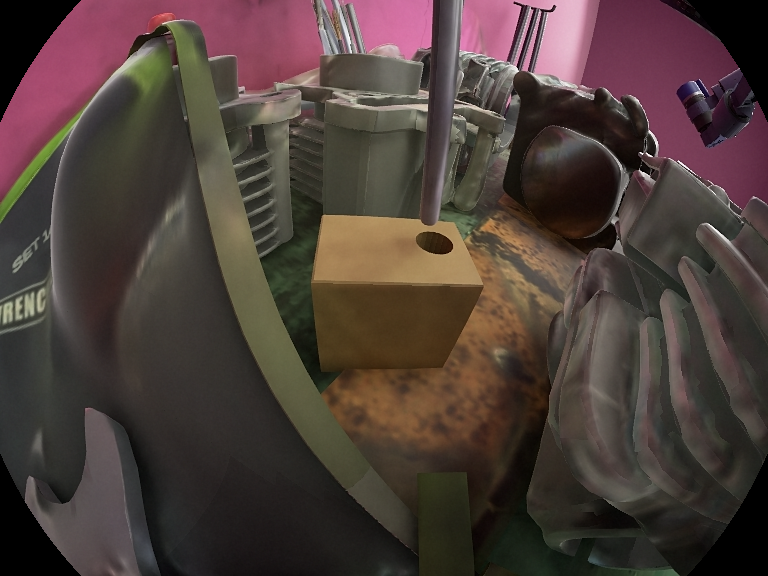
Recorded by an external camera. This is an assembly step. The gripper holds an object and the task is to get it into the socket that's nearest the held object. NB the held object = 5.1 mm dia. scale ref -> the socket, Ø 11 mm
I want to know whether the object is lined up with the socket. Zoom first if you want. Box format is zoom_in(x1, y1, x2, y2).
zoom_in(340, 110, 540, 310)
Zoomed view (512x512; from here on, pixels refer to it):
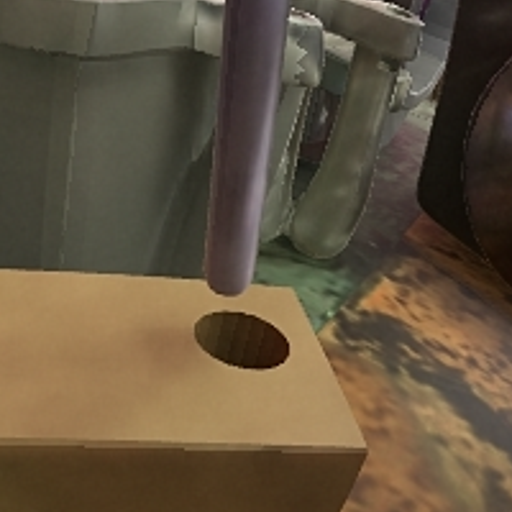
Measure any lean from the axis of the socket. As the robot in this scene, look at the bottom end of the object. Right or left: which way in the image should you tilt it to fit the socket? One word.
left
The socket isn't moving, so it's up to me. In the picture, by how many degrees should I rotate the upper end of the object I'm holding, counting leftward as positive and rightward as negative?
-4°
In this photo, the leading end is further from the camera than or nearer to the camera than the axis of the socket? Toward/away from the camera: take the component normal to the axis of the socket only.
nearer
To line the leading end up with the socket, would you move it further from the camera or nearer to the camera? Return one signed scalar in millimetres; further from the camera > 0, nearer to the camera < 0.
2.3
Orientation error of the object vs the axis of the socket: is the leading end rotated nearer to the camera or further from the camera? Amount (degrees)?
13 degrees further
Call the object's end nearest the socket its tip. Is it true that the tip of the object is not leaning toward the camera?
Yes
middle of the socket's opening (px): (242, 338)
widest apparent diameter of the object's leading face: 50 px
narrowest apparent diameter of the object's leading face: 33 px
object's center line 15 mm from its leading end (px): (242, 159)
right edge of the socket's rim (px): (290, 352)
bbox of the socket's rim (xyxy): [193, 311, 290, 370]
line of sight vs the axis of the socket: 57 degrees
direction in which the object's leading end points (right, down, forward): [0.02, 0.56, 0.83]
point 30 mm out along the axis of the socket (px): (308, 79)
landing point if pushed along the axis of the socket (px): (212, 343)
